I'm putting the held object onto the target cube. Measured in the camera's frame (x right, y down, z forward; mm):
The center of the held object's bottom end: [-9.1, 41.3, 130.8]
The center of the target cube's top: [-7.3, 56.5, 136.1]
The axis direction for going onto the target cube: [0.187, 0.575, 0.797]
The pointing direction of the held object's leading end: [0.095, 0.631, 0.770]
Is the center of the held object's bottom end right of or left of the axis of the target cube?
Right
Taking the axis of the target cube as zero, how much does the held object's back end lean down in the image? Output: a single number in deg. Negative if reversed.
-4
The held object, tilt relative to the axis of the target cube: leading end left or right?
Left
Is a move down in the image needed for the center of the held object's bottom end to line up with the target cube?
Yes
